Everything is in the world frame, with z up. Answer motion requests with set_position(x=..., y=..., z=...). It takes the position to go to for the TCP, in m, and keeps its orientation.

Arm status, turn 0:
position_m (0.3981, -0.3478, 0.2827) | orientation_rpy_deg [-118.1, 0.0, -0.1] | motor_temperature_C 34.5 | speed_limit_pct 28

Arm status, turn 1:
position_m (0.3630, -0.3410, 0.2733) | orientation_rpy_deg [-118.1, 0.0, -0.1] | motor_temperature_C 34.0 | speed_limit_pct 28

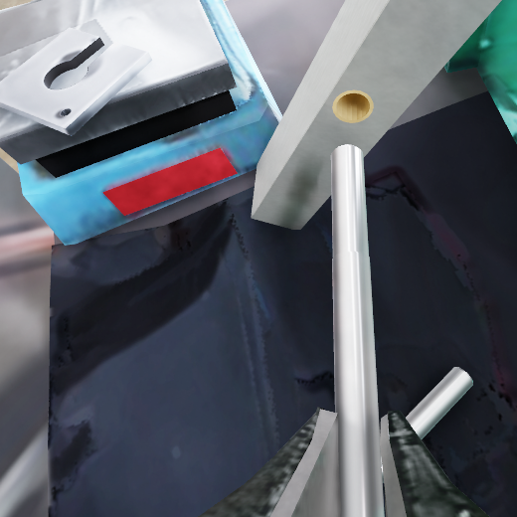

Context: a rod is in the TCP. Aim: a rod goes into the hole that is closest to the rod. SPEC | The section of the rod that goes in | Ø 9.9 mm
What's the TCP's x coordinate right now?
0.3630
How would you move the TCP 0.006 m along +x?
set_position(x=0.3690, y=-0.3410, z=0.2733)
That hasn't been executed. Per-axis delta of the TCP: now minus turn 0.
(-0.0351, 0.0068, -0.0094)
